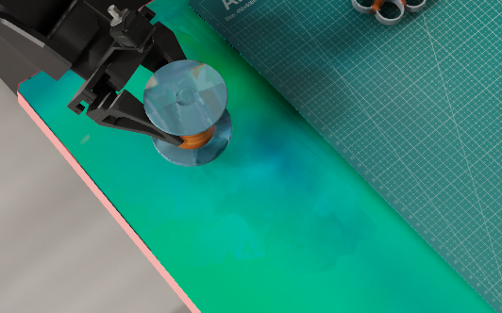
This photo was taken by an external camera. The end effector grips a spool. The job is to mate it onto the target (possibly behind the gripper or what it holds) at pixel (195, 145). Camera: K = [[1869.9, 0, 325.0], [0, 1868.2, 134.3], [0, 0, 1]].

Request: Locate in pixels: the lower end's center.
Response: x=191, y=130
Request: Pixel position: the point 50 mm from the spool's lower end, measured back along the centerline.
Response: x=187, y=105
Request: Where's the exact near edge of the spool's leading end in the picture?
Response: x=190, y=167
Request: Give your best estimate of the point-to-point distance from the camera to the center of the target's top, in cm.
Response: 175.6 cm
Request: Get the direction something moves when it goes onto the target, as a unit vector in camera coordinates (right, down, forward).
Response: [-0.08, 0.45, 0.89]
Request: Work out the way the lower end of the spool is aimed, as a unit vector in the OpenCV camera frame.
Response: [0.01, 0.44, 0.90]
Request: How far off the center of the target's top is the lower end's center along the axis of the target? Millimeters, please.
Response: 42.8 mm
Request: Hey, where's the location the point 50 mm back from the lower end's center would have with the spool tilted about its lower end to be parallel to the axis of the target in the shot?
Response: x=193, y=104
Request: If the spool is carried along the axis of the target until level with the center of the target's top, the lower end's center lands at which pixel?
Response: x=190, y=151
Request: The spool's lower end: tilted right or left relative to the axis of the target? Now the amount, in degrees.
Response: Right, 6°
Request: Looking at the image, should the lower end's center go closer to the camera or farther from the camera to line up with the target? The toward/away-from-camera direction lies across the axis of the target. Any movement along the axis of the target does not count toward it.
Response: Farther
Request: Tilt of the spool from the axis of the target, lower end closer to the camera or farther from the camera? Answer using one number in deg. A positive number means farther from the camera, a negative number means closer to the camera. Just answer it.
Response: 1
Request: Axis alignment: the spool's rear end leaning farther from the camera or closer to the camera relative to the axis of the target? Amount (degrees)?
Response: Closer, 1°
